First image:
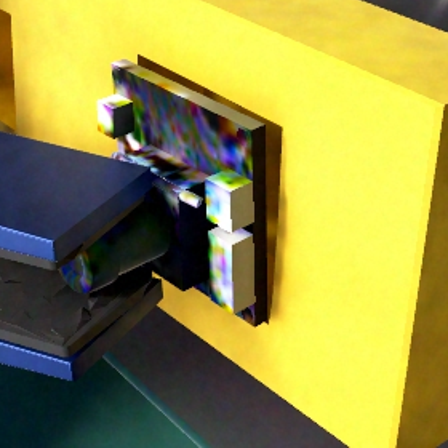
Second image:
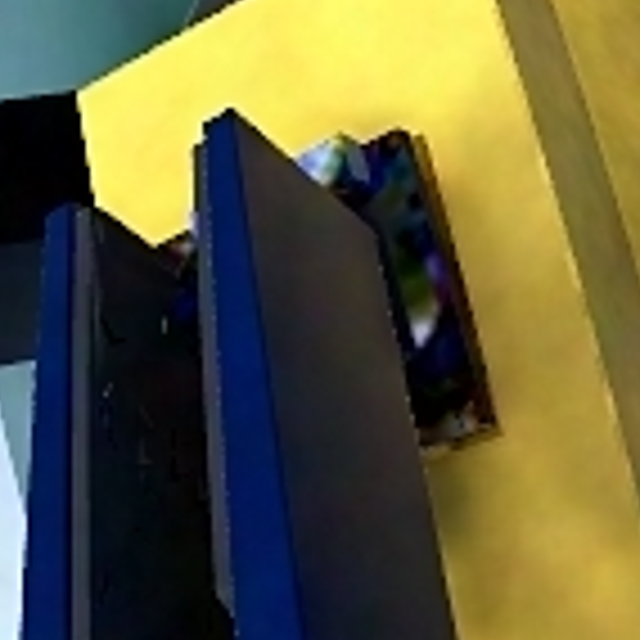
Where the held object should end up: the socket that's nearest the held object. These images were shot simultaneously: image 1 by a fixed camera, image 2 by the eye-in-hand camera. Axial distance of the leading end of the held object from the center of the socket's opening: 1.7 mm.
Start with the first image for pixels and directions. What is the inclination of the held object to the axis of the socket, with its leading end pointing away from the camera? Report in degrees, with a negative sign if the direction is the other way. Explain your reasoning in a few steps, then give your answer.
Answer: If it were straight, the held object would be seen about 55° from end-on
It's seen about 57° from end-on
Its tail end leans 57 - 55 = 2° away from the camera, so its leading end points towards the camera
=> -2
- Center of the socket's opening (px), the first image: (202,187)
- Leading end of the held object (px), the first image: (194,187)
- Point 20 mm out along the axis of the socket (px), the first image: (110,221)
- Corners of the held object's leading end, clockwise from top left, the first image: (124,58), (265,124), (267,320), (137,237)
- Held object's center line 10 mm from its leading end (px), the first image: (149,206)
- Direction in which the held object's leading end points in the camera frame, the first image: [0.74, -0.32, 0.59]
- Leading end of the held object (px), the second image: (320,331)
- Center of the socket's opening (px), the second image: (331,330)
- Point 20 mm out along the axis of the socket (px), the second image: (235,312)
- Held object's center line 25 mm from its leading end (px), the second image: (205,305)
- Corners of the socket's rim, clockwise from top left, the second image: (185,240), (423,129), (503,435), (241,519)
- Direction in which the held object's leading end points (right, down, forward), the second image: [0.55, 0.17, 0.82]
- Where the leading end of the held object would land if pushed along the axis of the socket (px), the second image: (328,332)
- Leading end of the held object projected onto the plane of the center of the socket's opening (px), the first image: (202,184)
